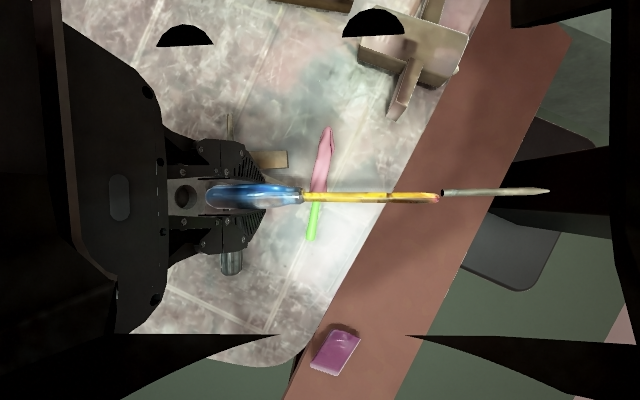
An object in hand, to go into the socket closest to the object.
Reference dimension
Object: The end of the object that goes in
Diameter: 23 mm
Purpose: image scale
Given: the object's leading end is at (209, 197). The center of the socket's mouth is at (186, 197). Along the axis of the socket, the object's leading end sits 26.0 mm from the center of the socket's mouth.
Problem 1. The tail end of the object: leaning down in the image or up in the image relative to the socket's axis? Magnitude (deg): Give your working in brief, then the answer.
Leading end at (209, 197)
50 mm back along its center line: (256, 196)
If it were straight, that would be at (252, 197)
The difference has a component of 0.6 px up in the image
At about 1.05 px/mm, that's 0.6 / 1.05 = 0.6 mm
Its tail end leans asin(0.6 / 50) = 1° that way, so its leading end points down in the image
=> Up, 1°
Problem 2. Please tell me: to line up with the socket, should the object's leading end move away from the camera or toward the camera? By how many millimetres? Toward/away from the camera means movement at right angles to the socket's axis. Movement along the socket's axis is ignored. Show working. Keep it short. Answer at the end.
Leading end at (209, 197), socket at (186, 197)
Gap along the axis ≈ 26.0 mm
Pushed straight in, it lands at (189, 197)
Its miss has a component of 2.6 px away from the camera
Scale that way ≈ 0.88 px/mm
Offset = 2.6 / 0.88 = 3.0 mm
=> Toward, 3.0 mm
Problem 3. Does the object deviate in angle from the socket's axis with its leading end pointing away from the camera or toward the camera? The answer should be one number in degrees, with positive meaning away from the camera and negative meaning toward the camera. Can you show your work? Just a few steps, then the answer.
If it were straight, the object would be seen about 45° from end-on
It's seen about 54° from end-on
Its tail end leans 54 - 45 = 9° away from the camera, so its leading end points toward the camera
=> -9
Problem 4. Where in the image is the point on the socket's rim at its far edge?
(197, 197)
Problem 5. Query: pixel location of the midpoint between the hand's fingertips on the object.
(252, 196)
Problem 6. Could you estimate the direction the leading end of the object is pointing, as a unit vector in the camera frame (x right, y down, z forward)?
[-0.99, 0.01, 0.13]
